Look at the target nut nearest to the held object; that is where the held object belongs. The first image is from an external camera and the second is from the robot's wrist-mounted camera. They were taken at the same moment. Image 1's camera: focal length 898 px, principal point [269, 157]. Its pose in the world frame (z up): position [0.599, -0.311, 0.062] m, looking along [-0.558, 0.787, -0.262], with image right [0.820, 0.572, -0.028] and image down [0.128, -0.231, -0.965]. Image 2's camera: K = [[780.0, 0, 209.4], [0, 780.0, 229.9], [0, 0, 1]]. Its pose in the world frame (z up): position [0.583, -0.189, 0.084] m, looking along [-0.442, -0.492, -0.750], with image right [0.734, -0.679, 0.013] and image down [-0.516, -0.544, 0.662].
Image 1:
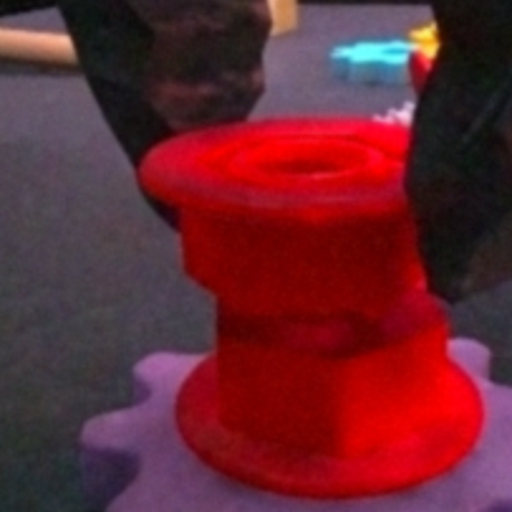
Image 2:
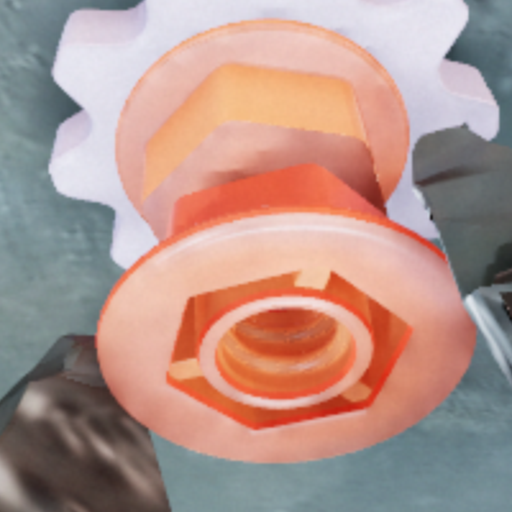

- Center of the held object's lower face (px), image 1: [308, 267]
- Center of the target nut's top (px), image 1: [327, 300]
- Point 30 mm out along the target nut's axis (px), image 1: [324, 26]
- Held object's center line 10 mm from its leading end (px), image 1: [307, 177]
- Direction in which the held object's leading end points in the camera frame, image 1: [0.02, 0.97, 0.25]
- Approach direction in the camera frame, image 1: [0.03, 0.96, 0.26]
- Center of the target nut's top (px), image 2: [268, 221]
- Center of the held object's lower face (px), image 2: [276, 265]
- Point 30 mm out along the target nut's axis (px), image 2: [295, 472]
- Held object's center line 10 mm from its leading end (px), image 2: [283, 338]
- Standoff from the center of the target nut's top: 4.4 mm
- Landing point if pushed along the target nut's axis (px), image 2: [273, 237]
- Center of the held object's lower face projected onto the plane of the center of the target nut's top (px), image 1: [309, 305]
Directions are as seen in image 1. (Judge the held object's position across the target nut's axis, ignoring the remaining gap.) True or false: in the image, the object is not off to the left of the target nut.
False
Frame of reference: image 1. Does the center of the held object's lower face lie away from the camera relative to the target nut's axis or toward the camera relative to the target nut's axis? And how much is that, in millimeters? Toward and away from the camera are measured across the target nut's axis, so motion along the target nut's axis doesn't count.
Toward, 1.2 mm
